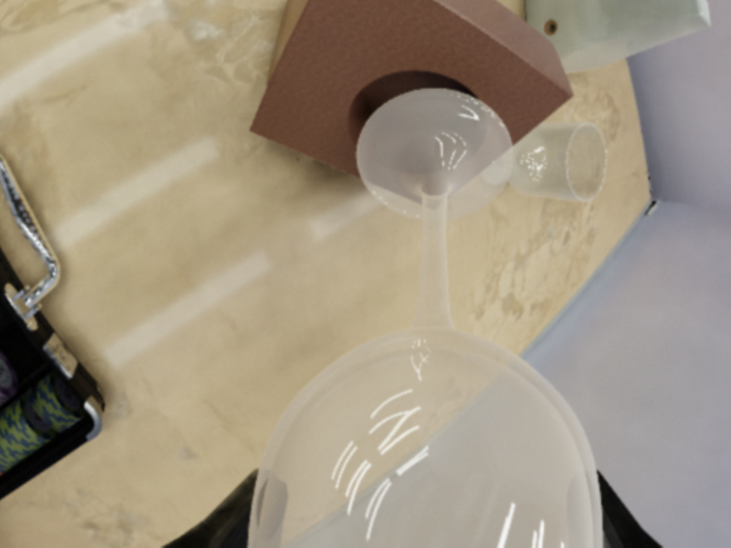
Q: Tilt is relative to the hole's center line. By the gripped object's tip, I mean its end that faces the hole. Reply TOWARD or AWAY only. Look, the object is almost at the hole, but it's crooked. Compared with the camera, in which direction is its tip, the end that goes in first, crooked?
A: AWAY

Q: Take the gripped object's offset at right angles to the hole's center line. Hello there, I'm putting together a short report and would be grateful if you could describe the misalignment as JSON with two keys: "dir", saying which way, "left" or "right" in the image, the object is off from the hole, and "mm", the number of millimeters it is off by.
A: {"dir": "right", "mm": 9.5}

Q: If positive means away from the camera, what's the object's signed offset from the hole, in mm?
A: -10.9 mm
